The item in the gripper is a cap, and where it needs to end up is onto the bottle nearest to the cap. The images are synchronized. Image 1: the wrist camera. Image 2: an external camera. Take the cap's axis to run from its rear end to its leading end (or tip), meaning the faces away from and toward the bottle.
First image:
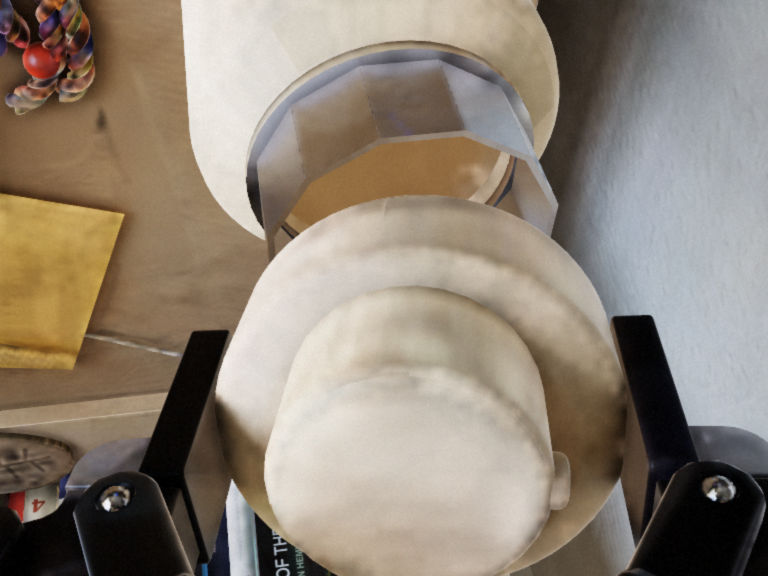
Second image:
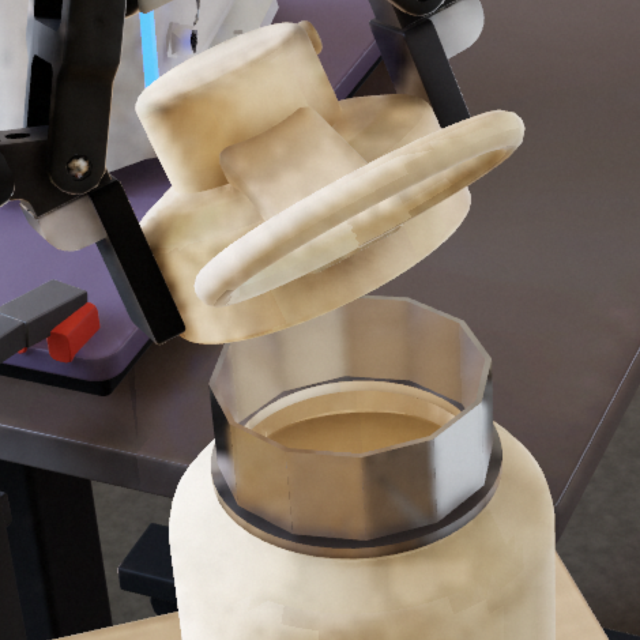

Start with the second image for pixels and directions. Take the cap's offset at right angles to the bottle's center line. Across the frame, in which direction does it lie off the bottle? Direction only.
left
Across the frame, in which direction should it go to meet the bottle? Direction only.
right
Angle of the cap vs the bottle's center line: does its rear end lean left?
Yes
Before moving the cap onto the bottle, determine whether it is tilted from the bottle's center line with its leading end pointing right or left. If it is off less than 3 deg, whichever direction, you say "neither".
Right
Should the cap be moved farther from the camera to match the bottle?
Yes
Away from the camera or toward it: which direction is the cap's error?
Toward the camera.
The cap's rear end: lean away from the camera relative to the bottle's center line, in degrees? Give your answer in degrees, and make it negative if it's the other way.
15.2
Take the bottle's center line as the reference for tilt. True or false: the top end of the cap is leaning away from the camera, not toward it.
True
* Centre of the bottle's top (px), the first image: [413, 247]
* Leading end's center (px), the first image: [423, 362]
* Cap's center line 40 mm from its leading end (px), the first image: [413, 508]
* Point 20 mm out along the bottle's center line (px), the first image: [433, 318]
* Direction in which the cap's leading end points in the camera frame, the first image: [0.08, -0.48, 0.87]
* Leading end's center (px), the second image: [322, 264]
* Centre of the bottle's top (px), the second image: [348, 372]
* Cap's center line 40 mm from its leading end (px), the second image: [245, 101]
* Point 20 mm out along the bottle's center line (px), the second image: [343, 298]
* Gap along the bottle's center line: 30.3 mm
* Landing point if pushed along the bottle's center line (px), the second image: [330, 376]
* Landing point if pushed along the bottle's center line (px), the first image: [393, 250]
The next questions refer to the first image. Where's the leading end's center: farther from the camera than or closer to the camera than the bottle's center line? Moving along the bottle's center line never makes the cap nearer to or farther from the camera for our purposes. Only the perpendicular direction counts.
Closer
